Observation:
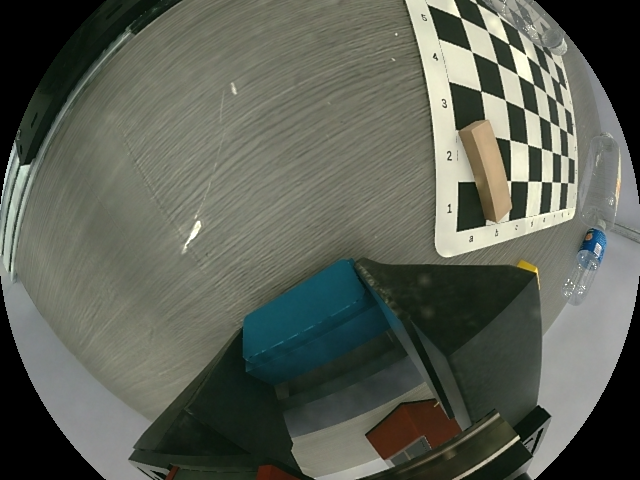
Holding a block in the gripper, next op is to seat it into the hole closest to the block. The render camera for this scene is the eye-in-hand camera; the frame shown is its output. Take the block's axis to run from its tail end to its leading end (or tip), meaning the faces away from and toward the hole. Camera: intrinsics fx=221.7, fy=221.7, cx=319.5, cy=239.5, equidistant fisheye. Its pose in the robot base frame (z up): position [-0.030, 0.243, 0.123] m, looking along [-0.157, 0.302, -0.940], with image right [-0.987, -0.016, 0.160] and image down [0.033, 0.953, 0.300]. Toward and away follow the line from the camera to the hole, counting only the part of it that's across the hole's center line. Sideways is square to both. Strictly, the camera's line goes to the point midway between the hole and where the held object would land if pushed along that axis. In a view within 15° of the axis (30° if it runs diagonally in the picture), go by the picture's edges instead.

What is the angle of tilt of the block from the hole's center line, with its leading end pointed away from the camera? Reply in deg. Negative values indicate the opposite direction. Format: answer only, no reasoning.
8.7
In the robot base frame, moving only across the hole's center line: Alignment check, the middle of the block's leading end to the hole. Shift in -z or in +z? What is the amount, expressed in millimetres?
+z, 1.2 mm
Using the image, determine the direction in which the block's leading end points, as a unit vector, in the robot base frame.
[-0.53, 0.83, -0.18]
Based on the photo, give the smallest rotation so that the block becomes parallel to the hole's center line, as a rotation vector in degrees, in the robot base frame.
[9, 5, -3]
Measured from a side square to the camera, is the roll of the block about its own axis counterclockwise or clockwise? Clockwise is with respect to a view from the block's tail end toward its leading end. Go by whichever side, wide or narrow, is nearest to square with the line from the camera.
clockwise
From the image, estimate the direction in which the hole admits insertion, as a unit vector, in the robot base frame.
[-0.49, 0.87, 0.00]
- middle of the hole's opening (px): [326, 354]
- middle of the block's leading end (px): [322, 335]
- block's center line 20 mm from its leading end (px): [299, 314]
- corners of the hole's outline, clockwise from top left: [273, 355], [371, 306], [397, 346], [274, 401]
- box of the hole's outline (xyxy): [273, 306, 397, 401]
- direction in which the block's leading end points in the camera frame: [0.48, 0.72, 0.50]
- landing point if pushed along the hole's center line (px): [333, 349]
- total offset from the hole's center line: 4.6 mm
